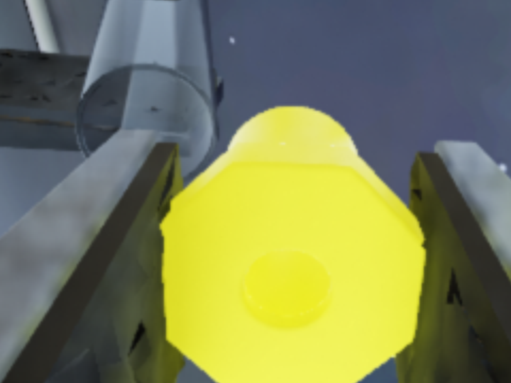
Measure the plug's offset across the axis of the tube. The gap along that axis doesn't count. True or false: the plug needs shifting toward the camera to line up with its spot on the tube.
False
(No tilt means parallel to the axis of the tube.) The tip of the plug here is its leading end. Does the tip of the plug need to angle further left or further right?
Further left
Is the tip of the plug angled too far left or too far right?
Too far right
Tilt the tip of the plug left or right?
Left
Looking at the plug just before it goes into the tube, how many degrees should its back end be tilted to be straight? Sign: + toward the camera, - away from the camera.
-9°
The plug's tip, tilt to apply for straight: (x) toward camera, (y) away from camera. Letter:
x
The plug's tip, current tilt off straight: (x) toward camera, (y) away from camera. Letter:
y
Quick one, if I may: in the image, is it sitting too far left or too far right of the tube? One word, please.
right
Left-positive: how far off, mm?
-17.6 mm
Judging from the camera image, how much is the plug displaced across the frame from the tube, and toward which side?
17.6 mm toward the right
